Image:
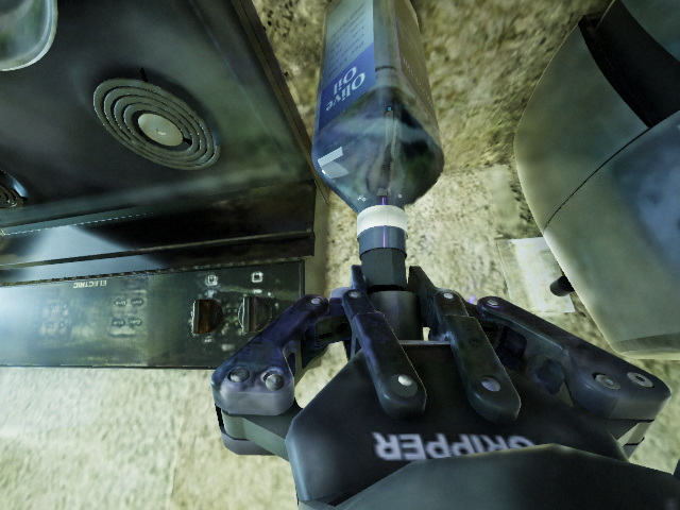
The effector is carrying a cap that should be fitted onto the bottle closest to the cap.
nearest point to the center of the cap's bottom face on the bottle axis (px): [385, 297]
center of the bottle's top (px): [384, 291]
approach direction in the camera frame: [0.02, -0.91, 0.42]
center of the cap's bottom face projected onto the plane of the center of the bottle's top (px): [390, 292]
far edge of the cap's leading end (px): [390, 305]
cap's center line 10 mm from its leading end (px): [391, 316]

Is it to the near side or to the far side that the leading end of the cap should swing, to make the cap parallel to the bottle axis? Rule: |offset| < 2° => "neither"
neither

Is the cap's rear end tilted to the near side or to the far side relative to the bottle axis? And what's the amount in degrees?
0.0°

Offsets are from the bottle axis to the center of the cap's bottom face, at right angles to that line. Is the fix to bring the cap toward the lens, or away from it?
Toward the lens, 3 mm.

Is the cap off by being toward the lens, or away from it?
Away from the lens, 3 mm.
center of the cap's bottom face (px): [390, 298]
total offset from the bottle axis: 5 mm
